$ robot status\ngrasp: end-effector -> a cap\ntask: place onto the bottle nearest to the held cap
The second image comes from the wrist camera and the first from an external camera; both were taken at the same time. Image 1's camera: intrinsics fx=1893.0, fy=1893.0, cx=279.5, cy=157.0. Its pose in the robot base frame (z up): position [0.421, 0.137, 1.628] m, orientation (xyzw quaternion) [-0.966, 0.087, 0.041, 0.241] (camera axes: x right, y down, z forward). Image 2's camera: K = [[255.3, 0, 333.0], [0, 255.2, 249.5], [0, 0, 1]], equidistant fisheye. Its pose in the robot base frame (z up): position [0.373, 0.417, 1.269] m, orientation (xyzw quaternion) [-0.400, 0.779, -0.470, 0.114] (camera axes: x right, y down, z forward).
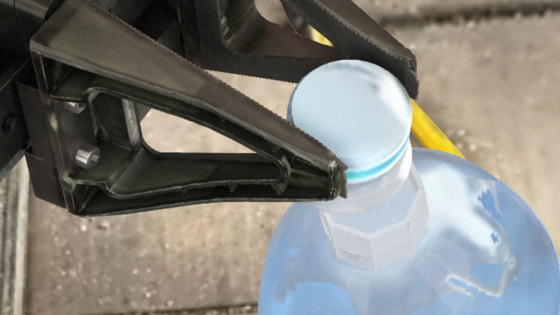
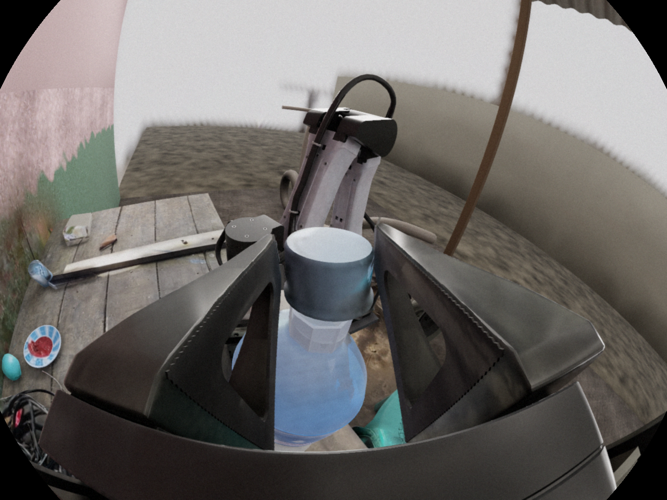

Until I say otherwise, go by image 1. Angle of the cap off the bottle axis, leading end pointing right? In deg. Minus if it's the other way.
-9
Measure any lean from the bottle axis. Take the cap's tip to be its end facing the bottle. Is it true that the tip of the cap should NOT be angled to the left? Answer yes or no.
yes
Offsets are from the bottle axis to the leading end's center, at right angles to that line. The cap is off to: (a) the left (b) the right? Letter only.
a
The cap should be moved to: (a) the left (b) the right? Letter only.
b
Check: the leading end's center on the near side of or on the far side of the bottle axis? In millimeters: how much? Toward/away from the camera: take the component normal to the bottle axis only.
4.1 mm to the far side
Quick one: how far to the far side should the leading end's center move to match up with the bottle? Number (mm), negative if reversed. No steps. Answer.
-4.1
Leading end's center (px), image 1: [344, 156]
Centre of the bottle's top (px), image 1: [368, 189]
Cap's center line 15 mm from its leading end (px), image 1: [348, 126]
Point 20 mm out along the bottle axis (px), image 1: [362, 154]
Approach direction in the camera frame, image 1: [0.12, 0.46, 0.88]
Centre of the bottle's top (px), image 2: [323, 304]
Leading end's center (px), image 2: [328, 292]
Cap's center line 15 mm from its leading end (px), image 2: [331, 257]
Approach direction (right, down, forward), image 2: [-0.20, 0.82, 0.53]
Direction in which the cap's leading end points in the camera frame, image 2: [-0.08, 0.89, 0.44]
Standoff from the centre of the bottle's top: 12.7 mm
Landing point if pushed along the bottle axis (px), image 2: [322, 314]
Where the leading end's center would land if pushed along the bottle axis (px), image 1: [348, 179]
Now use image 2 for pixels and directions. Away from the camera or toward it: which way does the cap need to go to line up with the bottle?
away
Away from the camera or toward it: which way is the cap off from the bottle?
toward
